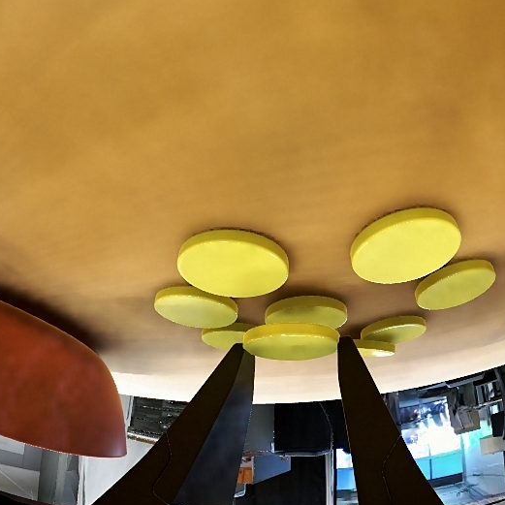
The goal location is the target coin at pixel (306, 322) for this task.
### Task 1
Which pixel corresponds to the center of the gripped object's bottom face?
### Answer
[291, 338]

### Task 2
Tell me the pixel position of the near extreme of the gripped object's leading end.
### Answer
[290, 321]

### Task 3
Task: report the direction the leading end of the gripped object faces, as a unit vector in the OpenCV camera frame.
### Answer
[0.04, -0.77, 0.64]

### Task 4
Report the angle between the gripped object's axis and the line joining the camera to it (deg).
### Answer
72 deg

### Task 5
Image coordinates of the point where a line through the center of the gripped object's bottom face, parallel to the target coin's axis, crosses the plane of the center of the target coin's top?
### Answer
[291, 308]

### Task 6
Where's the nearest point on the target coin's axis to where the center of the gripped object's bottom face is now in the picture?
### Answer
[307, 349]

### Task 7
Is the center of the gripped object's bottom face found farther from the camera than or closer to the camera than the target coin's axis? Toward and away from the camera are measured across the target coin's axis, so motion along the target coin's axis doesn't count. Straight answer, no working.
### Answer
closer

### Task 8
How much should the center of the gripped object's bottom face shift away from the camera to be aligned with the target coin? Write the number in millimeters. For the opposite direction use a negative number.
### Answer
12.8
